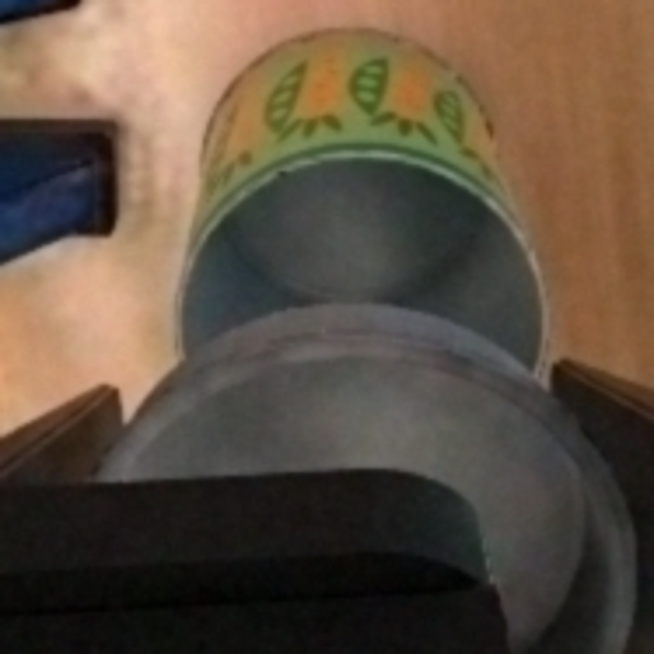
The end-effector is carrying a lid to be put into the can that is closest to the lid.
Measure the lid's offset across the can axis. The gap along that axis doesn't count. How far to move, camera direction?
7 mm away from the camera.
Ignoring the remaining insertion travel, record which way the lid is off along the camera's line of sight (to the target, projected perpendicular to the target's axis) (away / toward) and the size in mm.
Toward, 7 mm
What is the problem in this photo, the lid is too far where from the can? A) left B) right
A
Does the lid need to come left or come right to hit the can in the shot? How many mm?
Right, 4 mm
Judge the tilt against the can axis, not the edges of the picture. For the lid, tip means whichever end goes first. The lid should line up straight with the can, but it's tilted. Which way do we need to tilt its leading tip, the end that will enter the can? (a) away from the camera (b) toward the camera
a
